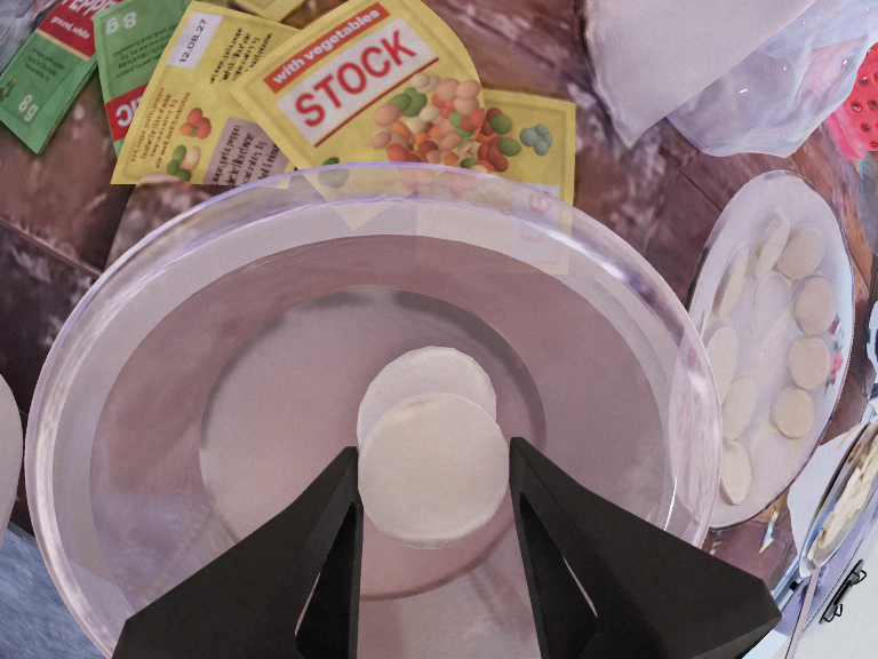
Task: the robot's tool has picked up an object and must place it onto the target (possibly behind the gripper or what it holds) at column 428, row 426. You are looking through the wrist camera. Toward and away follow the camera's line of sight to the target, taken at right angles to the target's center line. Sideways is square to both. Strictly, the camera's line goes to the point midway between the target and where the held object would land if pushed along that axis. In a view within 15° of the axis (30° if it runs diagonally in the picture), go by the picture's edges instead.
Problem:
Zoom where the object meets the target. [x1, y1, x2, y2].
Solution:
[180, 260, 530, 610]
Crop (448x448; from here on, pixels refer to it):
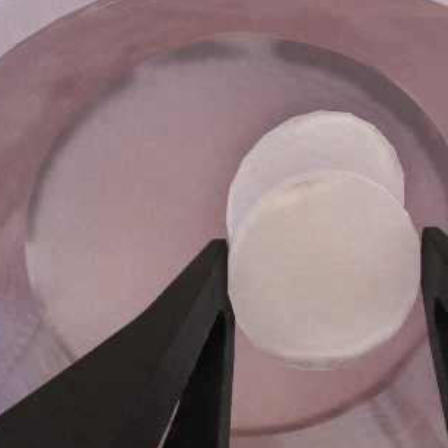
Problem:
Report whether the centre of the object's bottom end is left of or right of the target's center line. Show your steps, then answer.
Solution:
Leading end at (325, 272), target at (318, 213)
Gap along the axis ≈ 25.8 mm
Pushed straight on, it lands at (304, 224)
Its miss has a component of 17.3 px left
Scale that way ≈ 3.85 px/mm
Offset = 17.3 / 3.85 = 4.5 mm
Answer: left
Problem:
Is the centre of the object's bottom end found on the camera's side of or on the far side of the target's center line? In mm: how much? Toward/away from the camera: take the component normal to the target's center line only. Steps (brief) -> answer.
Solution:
Leading end at (325, 272), target at (318, 213)
Gap along the axis ≈ 25.8 mm
Pushed straight on, it lands at (304, 224)
Its miss has a component of 4.9 px away from the camera
Scale that way ≈ 3.46 px/mm
Offset = 4.9 / 3.46 = 1.4 mm
Answer: far side, 1.4 mm
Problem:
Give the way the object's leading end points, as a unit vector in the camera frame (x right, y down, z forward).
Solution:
[-0.22, -0.15, 0.96]
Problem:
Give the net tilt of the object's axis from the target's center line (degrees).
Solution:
1 deg
